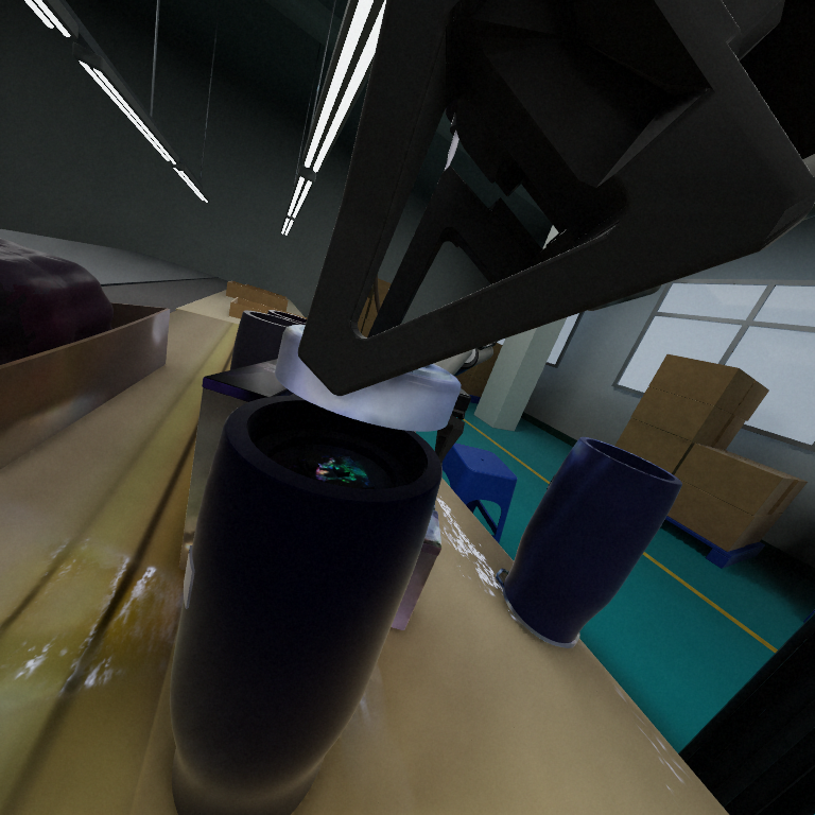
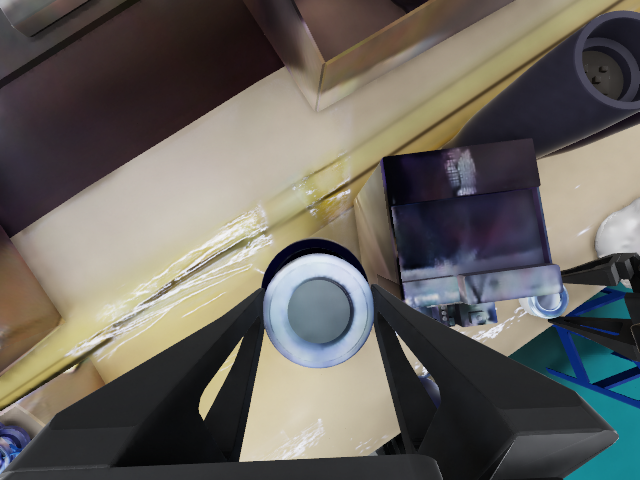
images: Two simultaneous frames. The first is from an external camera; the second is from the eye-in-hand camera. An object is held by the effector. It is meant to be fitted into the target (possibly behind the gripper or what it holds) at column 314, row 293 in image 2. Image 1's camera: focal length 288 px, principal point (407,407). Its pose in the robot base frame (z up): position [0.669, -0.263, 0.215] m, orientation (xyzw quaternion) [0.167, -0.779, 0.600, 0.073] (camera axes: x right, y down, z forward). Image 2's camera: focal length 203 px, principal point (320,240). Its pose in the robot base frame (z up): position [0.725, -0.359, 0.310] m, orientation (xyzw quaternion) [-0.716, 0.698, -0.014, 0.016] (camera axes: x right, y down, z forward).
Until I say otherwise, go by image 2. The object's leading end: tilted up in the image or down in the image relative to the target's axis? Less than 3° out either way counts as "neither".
neither

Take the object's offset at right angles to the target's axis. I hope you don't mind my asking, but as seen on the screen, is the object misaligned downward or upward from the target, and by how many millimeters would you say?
Downward, 2.5 mm

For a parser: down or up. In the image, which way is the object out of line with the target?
down

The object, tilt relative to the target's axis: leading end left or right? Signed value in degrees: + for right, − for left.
-1
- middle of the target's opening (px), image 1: (345,435)
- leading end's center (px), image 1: (367,392)
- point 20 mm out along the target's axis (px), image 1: (360,383)
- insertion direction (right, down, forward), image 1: [-0.31, 0.91, 0.27]
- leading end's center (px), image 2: (318,303)
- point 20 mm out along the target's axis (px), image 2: (314,301)
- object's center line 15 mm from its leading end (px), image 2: (318,311)
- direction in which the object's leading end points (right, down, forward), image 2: [-0.02, 0.04, 1.00]
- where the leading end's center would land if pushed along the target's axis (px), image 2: (318,297)
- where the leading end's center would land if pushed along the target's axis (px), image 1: (354,435)

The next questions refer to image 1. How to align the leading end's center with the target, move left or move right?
left

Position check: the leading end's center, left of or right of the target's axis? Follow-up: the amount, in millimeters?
right, 3.0 mm
